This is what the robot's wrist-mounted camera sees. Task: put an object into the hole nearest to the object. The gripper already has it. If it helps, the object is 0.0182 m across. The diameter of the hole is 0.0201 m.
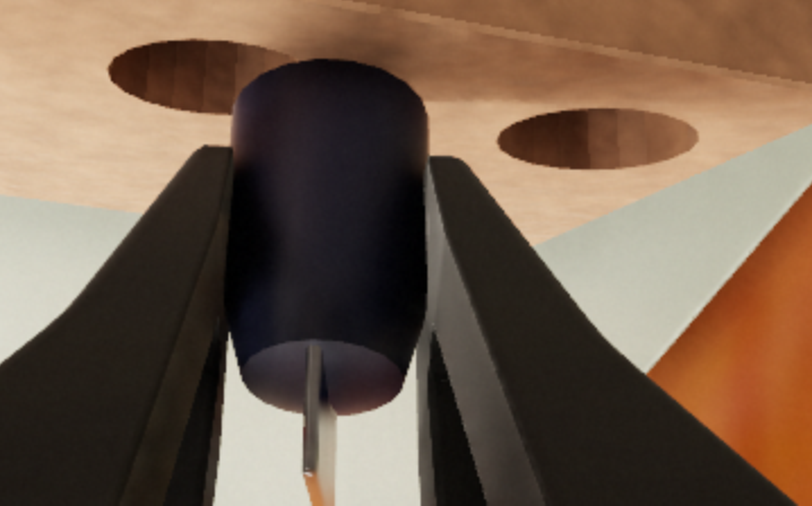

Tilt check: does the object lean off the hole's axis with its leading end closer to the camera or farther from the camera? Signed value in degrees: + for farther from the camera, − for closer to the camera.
19
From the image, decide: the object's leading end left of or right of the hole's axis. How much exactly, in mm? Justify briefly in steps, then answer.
Leading end at (329, 122), hole at (213, 79)
Gap along the axis ≈ 3.8 mm
Pushed straight in, it lands at (330, 83)
Its miss has a component of 117.3 px right
Scale that way ≈ 10.53 px/mm
Offset = 117.3 / 10.53 = 11.1 mm
=> right, 11.1 mm
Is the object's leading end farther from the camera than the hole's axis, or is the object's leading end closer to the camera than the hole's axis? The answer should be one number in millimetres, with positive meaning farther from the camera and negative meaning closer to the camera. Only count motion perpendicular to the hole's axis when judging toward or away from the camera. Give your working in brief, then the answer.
Leading end at (329, 122), hole at (213, 79)
Gap along the axis ≈ 3.8 mm
Pushed straight in, it lands at (330, 83)
Its miss has a component of 2.3 px closer to the camera
Scale that way ≈ 3.69 px/mm
Offset = 2.3 / 3.69 = 0.6 mm
=> -0.6
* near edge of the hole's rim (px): (211, 39)
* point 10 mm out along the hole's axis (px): (206, 181)
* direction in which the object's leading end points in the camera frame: [0.06, -0.72, 0.70]
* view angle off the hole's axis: 70°
